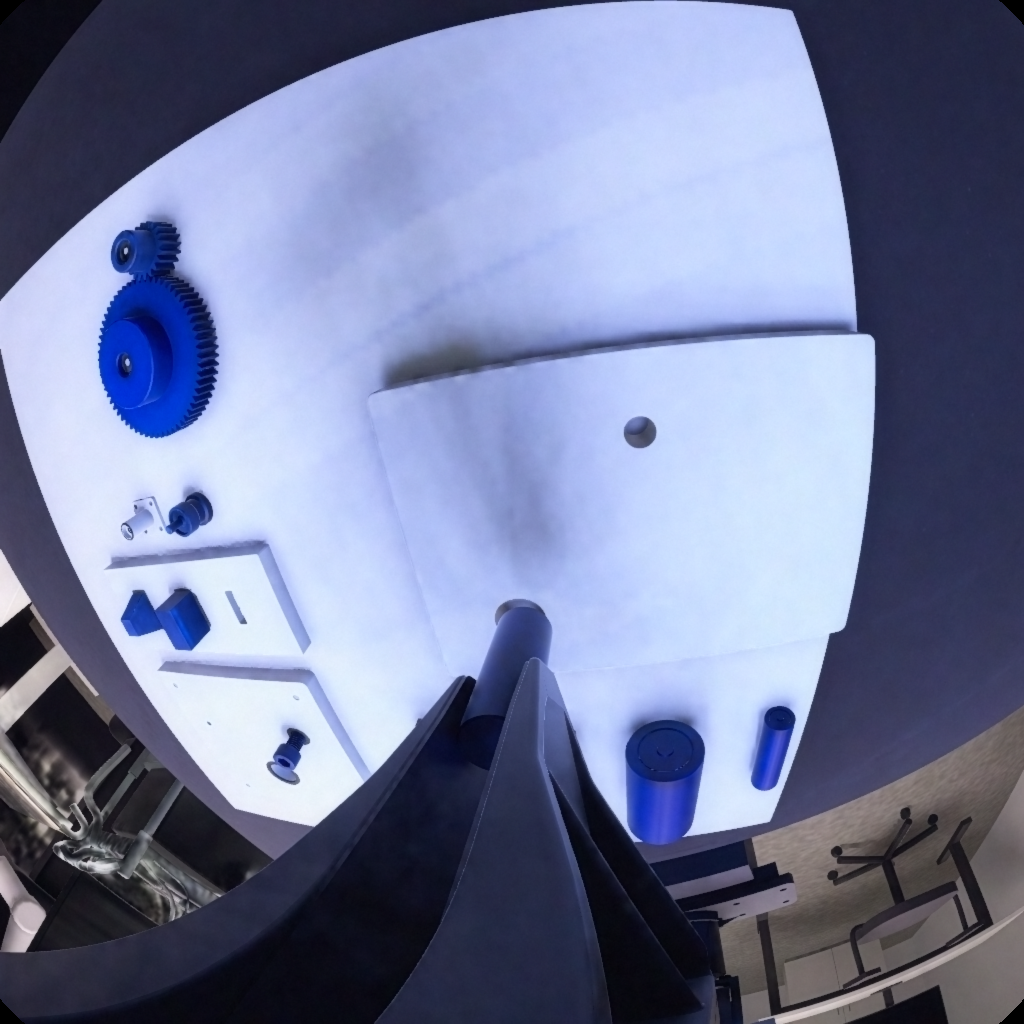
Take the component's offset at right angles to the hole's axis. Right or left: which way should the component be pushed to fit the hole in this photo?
It should be pushed to the left.

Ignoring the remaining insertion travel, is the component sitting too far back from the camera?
No.

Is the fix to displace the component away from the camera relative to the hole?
Yes

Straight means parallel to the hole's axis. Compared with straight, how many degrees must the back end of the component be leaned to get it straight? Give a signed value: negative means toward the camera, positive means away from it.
+9°

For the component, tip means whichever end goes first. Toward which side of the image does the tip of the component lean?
Right

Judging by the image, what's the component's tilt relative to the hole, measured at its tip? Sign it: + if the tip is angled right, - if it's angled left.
3°

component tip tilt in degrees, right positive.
3
